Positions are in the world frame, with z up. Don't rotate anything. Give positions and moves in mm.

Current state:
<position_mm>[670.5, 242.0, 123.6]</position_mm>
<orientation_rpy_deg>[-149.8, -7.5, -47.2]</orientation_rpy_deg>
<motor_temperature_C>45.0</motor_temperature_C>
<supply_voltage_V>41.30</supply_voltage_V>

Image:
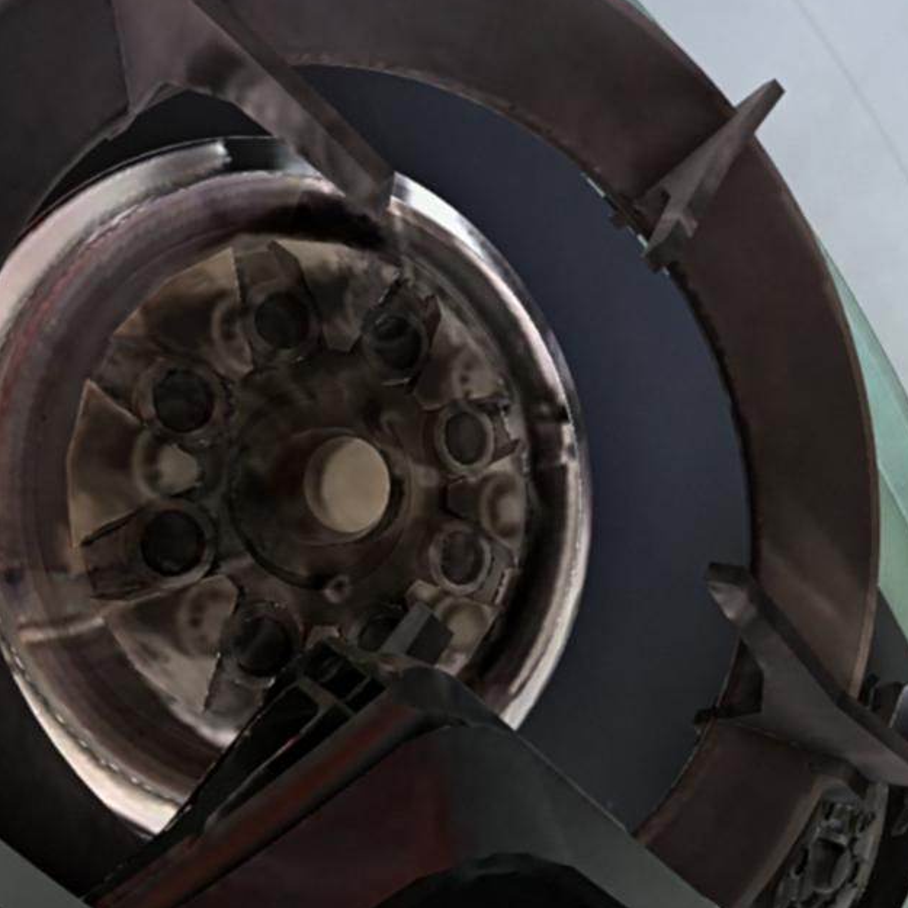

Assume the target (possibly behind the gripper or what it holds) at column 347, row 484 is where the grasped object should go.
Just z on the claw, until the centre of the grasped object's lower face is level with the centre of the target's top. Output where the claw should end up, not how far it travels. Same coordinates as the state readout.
[670.5, 242.0, 80.1]
